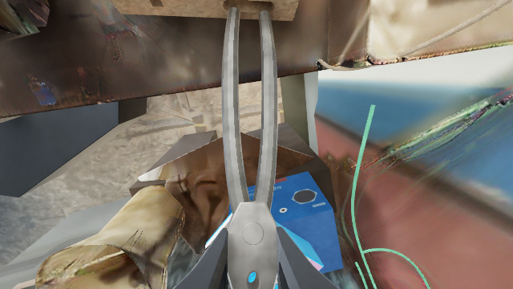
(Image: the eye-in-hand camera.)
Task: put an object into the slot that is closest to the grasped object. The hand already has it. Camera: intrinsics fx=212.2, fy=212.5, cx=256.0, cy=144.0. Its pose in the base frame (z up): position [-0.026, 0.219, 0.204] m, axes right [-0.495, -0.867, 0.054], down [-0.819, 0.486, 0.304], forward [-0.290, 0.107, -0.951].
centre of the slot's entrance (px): [248, 6]
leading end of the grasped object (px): [249, 13]
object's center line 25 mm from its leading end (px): [249, 49]
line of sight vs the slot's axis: 48°
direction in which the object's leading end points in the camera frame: [-0.01, -0.98, 0.21]
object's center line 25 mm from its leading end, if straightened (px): [249, 51]
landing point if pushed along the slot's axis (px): [249, 6]

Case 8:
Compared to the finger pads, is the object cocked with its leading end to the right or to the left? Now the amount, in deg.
0°

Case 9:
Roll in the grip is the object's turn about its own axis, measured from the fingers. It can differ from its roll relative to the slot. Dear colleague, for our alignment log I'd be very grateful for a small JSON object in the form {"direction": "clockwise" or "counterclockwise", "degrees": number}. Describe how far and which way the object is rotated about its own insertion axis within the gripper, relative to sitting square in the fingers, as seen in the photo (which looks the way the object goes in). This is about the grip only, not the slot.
{"direction": "clockwise", "degrees": 7}

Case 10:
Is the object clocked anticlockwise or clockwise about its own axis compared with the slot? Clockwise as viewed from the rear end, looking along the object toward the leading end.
clockwise

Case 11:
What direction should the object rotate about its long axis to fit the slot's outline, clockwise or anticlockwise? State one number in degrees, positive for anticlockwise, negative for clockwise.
5

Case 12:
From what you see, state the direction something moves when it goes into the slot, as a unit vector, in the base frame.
[0.77, -0.46, -0.45]

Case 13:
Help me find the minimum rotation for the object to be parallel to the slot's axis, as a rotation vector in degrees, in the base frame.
[-2, -3, 0]

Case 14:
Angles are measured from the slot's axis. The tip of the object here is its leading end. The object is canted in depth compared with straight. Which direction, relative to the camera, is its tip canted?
Away from the camera

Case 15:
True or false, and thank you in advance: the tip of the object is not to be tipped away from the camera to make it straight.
True

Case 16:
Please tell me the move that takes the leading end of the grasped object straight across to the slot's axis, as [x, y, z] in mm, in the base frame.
[0.2, 0.3, 0.1]

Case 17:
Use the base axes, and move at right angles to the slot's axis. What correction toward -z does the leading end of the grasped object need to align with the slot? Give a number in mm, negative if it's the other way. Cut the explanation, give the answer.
-0.1
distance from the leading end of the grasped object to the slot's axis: 0.3 mm
